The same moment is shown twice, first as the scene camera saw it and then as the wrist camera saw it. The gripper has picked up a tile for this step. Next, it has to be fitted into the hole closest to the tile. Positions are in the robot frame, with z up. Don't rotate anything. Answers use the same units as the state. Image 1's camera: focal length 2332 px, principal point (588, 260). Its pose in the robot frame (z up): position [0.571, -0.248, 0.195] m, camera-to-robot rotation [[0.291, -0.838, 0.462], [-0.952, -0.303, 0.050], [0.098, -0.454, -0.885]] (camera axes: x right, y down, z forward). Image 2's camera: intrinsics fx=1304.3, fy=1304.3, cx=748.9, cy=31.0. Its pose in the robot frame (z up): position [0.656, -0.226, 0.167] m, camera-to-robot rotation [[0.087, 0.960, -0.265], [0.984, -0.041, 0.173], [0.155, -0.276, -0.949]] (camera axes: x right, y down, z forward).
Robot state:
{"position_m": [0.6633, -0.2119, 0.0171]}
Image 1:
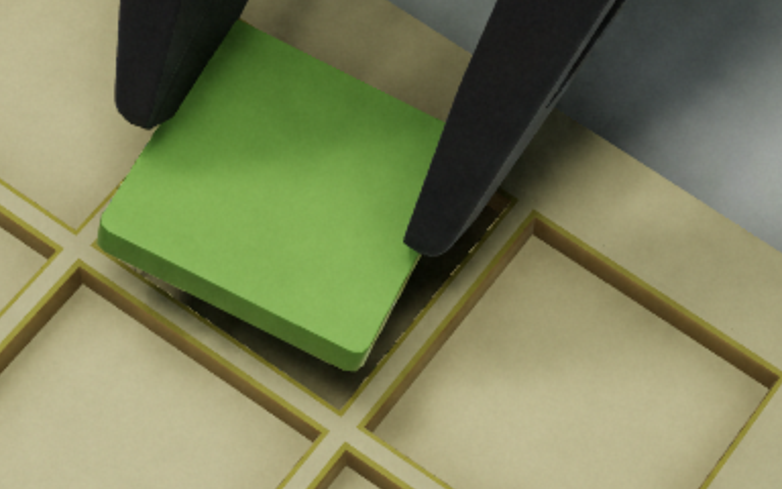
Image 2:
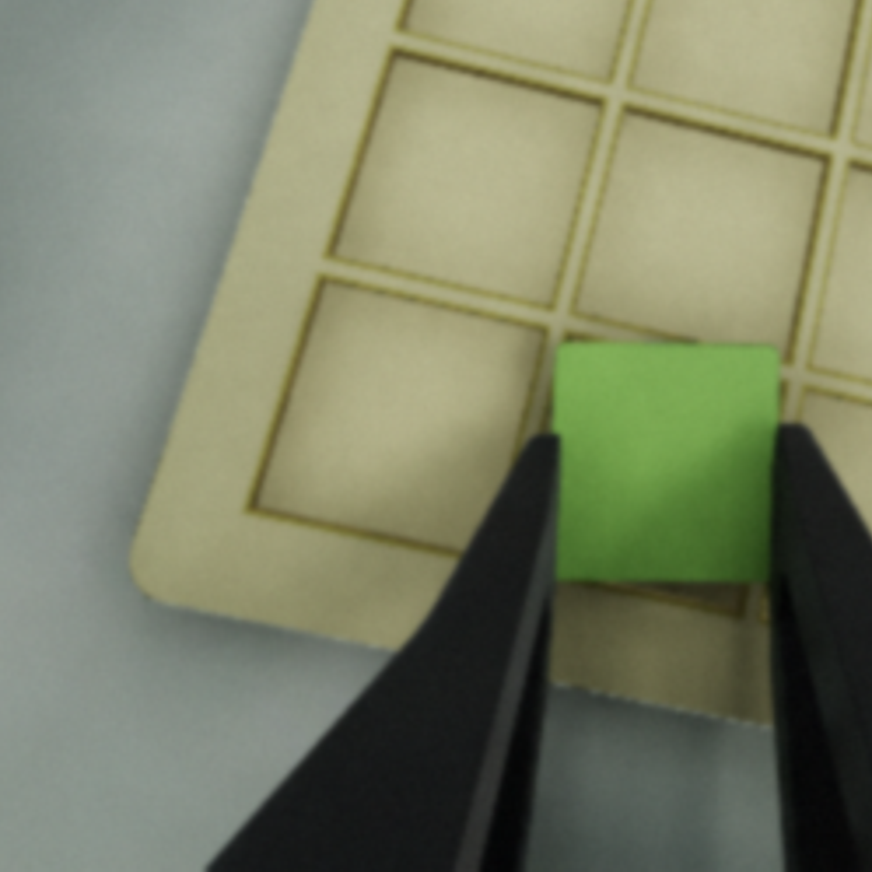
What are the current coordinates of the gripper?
[0.6633, -0.2119, 0.0171]
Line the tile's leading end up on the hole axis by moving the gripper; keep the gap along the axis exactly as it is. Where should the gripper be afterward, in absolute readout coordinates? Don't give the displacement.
[0.6651, -0.2131, 0.0171]
